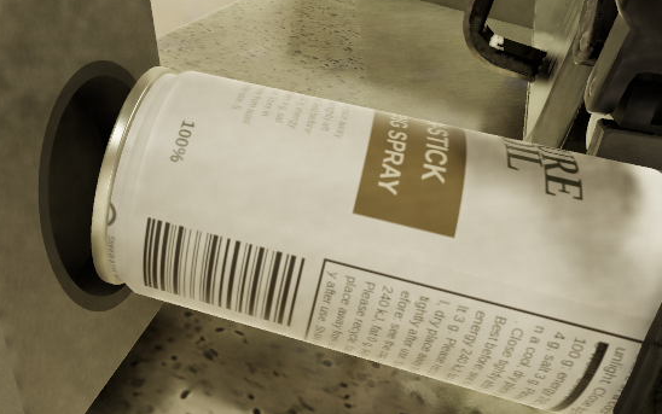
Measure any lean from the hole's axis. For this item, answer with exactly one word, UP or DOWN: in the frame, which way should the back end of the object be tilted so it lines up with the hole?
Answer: UP

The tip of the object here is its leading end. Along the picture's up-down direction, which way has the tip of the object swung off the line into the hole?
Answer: Upward

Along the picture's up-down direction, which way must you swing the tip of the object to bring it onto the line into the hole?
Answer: Downward

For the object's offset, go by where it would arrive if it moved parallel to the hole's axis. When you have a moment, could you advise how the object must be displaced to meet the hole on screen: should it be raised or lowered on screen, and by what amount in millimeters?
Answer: Lowered, 2.7 mm

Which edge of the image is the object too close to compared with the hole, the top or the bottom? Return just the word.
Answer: top

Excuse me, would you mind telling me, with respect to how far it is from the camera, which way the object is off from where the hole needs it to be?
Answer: Too near the camera

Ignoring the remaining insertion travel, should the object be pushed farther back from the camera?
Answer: Yes.

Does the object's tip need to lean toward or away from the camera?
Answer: It needs to lean away from the camera.

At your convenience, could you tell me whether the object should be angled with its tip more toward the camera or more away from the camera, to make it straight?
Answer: Away

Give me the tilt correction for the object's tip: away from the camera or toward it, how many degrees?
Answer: Away from the camera, 10°
